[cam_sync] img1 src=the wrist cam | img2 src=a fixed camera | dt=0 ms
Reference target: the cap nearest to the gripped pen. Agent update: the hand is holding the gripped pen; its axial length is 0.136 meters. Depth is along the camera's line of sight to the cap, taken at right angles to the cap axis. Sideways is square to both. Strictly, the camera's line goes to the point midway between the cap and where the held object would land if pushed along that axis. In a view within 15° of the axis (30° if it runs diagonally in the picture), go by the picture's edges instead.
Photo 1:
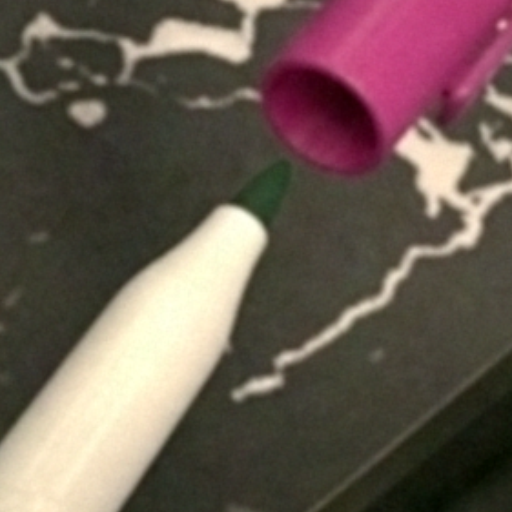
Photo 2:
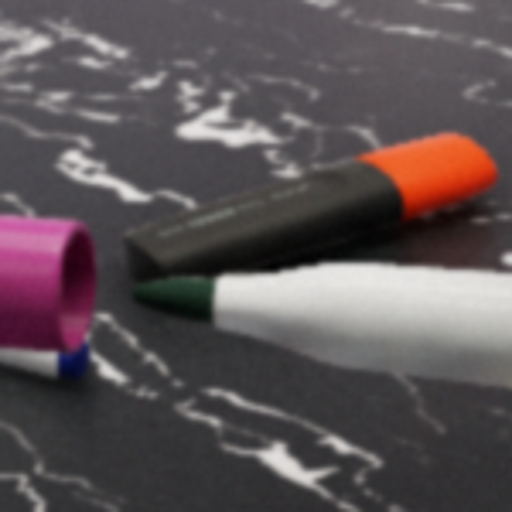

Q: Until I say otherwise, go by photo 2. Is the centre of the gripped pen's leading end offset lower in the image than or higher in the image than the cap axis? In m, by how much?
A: Lower, 0.0001 m
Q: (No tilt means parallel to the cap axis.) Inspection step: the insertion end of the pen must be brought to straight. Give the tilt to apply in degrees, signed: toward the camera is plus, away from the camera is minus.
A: -4°
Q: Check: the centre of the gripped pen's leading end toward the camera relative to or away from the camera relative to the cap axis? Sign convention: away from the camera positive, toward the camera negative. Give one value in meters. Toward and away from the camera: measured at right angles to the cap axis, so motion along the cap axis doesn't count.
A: +0.0001
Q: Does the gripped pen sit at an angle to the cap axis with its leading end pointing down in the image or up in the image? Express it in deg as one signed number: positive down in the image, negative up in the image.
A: -1
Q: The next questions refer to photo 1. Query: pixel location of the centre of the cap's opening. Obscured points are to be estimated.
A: (321, 119)
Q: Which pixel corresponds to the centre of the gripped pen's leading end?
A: (288, 160)
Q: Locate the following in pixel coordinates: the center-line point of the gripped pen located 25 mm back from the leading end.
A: (100, 421)
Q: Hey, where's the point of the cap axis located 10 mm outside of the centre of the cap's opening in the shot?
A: (247, 206)
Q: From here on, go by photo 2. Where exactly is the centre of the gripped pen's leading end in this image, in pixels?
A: (132, 293)
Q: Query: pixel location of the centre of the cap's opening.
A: (77, 287)
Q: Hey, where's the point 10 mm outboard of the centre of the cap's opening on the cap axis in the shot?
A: (198, 297)
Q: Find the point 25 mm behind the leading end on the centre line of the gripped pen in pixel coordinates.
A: (459, 325)
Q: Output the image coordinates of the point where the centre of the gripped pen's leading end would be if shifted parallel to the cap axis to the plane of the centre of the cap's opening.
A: (77, 288)
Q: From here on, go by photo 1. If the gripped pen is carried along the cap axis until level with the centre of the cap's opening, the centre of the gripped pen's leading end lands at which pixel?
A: (322, 121)
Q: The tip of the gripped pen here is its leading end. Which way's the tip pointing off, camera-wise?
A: Toward the camera.
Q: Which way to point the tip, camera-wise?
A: Away from the camera.
